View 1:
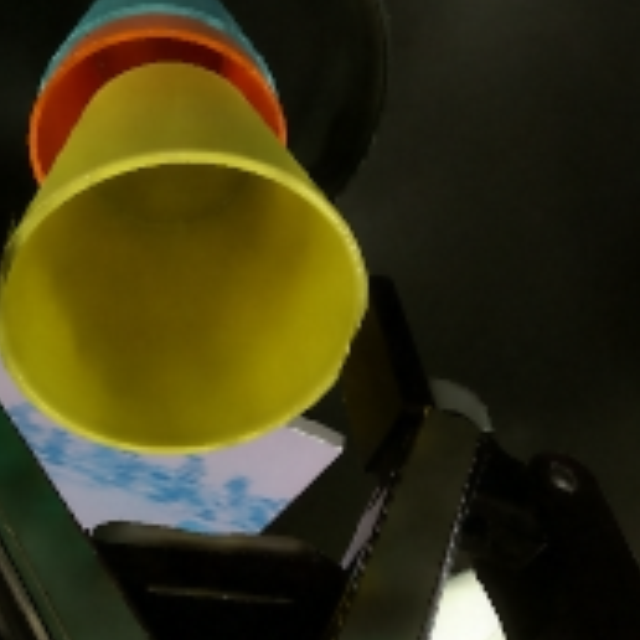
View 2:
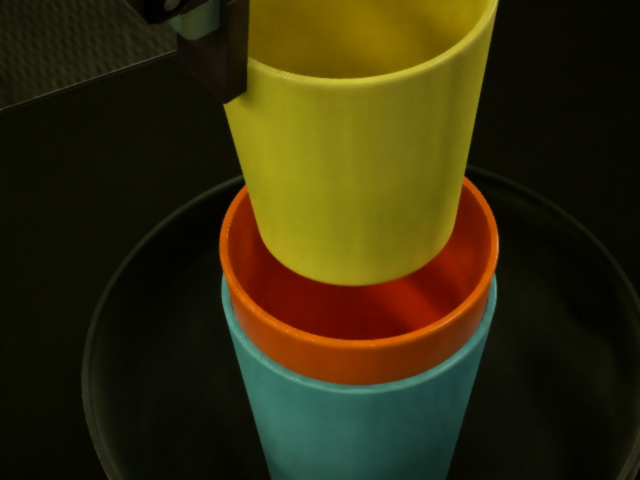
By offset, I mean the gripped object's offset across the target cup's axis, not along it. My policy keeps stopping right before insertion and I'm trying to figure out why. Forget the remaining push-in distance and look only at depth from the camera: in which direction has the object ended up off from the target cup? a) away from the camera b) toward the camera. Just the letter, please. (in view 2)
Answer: a

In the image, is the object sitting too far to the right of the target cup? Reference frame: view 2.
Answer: No

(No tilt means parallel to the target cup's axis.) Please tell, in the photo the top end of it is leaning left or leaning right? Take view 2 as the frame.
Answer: left

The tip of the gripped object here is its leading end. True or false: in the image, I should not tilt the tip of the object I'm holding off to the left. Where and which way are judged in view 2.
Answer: False

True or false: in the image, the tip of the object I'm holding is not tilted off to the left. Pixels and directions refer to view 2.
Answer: True

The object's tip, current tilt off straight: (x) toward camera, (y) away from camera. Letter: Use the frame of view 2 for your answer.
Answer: x

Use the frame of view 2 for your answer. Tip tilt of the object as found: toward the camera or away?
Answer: As found, the tip is tilted 3° toward the camera.

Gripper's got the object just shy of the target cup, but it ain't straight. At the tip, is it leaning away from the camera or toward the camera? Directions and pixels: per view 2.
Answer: Toward
